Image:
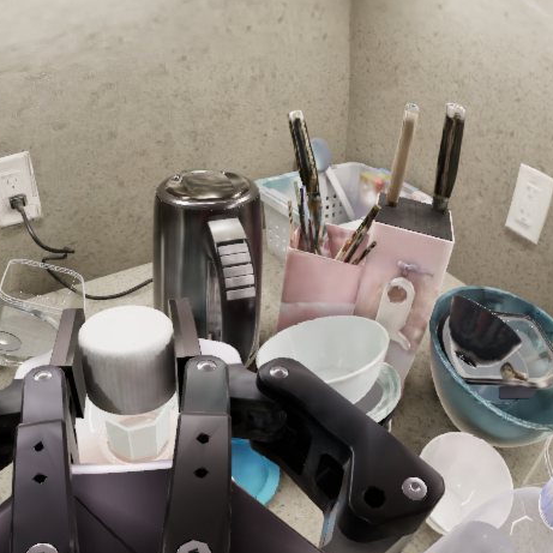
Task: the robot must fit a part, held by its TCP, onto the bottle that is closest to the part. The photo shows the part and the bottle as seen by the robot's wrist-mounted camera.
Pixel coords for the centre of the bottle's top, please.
[134, 402]
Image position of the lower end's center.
[131, 385]
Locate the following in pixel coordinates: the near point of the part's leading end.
[135, 416]
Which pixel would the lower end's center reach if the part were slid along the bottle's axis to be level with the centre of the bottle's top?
[135, 412]
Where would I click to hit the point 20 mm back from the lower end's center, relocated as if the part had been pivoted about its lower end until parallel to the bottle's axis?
[126, 343]
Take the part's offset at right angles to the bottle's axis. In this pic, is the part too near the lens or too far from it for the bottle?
Too near
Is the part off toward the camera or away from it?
toward
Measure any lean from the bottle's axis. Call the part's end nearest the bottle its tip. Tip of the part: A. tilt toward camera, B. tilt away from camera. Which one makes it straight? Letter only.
B
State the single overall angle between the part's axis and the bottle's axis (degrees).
9°
